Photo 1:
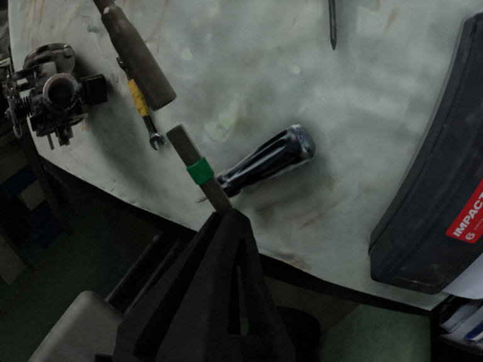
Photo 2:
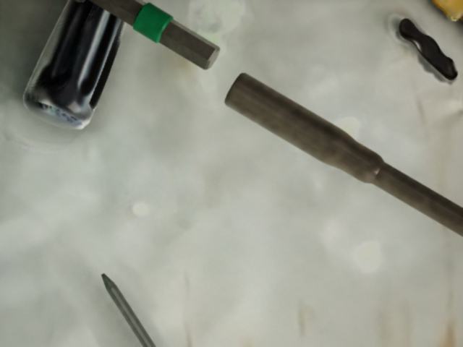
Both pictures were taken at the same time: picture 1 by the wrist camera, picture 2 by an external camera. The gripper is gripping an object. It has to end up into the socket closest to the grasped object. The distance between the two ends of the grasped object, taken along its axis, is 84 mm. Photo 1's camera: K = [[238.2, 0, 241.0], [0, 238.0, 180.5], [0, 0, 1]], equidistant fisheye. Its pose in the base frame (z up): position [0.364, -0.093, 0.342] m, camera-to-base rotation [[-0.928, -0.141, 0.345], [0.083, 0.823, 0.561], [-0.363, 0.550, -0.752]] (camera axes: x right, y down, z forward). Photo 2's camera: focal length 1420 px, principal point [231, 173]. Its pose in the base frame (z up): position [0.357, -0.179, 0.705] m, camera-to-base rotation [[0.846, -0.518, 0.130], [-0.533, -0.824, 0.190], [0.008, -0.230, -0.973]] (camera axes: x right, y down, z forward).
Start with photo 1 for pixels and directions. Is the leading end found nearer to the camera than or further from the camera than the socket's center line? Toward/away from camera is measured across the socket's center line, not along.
Further

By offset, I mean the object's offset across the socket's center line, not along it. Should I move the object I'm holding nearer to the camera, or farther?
I should move it nearer.

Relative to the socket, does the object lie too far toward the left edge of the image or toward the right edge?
It lies too far toward the left edge.

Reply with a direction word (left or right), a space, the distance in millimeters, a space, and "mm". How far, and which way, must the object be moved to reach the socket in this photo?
right 3 mm

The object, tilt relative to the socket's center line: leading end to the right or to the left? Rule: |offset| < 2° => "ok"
ok
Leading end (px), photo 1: [173, 128]
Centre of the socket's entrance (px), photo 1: [165, 104]
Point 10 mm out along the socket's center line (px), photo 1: [177, 123]
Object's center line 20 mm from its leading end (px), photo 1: [196, 164]
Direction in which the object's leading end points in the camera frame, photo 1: [-0.48, -0.80, -0.36]
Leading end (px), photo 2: [213, 59]
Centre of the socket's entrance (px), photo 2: [233, 88]
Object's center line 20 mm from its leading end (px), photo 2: [162, 28]
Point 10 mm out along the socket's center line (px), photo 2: [207, 72]
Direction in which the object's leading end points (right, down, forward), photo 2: [0.85, 0.52, -0.12]
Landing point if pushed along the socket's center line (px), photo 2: [242, 76]
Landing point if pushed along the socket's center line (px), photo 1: [160, 108]
